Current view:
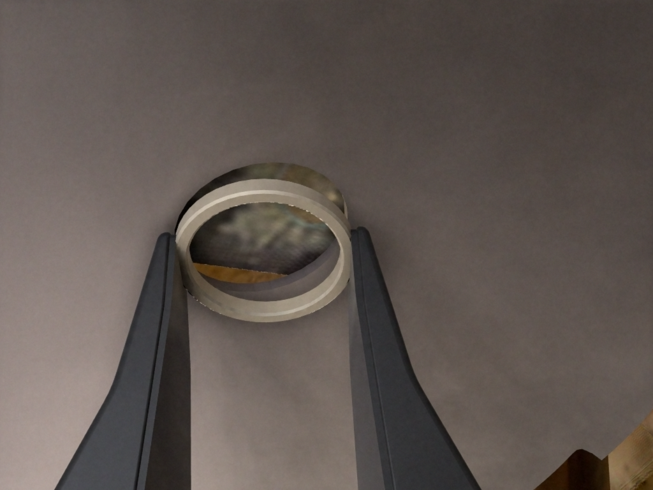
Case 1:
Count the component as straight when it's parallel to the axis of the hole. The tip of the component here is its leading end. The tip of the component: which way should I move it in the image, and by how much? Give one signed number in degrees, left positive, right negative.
10.3°
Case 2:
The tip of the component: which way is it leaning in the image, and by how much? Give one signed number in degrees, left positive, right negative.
-10.3°
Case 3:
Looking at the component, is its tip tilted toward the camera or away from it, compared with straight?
away
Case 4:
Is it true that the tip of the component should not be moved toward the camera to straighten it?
No
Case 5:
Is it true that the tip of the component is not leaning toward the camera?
Yes
